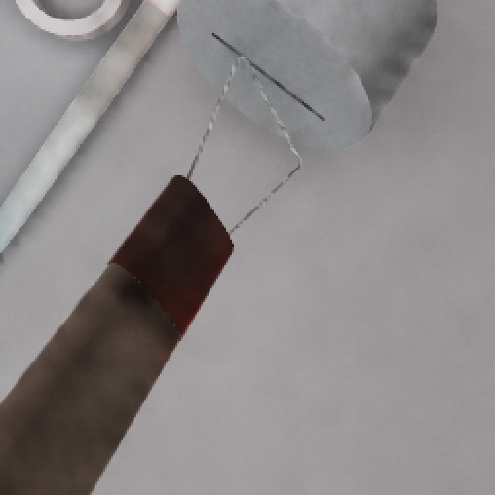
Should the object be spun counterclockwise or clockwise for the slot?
Counterclockwise
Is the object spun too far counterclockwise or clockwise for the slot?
Clockwise
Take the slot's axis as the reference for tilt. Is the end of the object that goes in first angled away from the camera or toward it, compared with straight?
away
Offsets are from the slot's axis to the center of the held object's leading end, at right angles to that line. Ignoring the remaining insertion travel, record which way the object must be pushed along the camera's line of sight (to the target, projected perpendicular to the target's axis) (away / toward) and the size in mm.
Toward, 3.3 mm
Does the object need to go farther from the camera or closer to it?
Closer to the camera, by 3.3 mm.
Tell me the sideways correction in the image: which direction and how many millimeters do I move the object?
Left, 7.1 mm
